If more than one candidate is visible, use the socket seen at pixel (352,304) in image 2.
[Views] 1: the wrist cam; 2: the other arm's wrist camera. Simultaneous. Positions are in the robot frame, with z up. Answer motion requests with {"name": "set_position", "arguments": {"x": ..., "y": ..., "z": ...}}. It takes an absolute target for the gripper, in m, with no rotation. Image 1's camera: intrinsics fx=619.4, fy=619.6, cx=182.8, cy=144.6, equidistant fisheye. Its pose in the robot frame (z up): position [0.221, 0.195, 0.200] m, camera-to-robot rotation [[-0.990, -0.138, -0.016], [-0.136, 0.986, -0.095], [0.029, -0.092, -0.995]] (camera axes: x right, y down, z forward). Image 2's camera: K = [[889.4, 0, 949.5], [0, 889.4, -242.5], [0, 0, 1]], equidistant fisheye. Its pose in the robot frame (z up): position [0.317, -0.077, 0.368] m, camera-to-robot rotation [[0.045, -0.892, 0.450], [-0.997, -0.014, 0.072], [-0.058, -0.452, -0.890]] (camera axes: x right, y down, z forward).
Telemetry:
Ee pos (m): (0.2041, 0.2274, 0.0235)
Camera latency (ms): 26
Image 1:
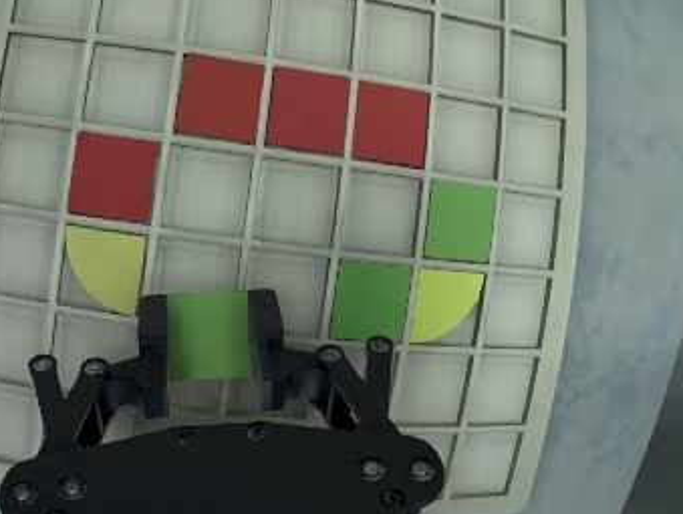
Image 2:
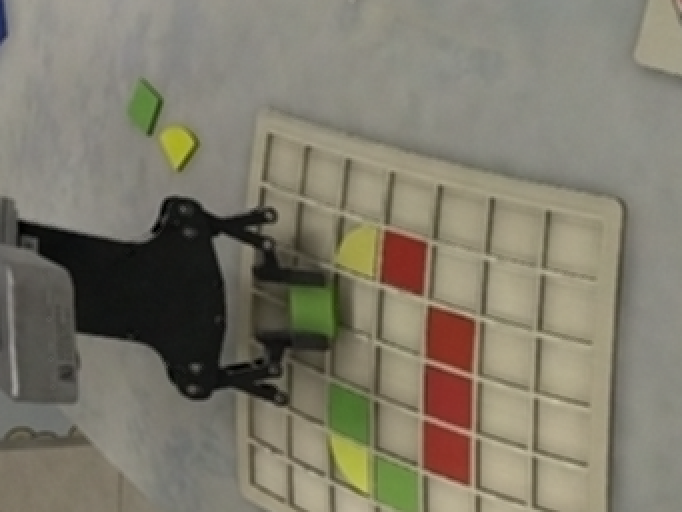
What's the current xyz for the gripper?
(0.2041, 0.2274, 0.0235)
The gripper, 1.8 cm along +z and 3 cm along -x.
{"name": "set_position", "arguments": {"x": 0.1741, "y": 0.2274, "z": 0.0415}}
